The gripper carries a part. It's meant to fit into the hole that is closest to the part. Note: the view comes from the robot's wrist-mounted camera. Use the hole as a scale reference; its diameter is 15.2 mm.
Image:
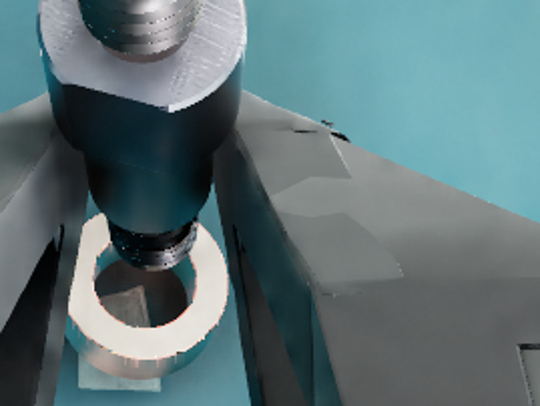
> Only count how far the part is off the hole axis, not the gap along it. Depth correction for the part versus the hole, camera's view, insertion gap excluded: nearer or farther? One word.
farther

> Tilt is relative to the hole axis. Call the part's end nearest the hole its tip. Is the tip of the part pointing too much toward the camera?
No

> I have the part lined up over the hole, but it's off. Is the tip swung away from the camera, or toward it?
Away from the camera.

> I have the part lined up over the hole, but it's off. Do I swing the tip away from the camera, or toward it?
Toward the camera.

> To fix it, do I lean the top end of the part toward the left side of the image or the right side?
Right side

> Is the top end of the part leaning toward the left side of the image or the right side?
Left side

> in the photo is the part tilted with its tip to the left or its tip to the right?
right
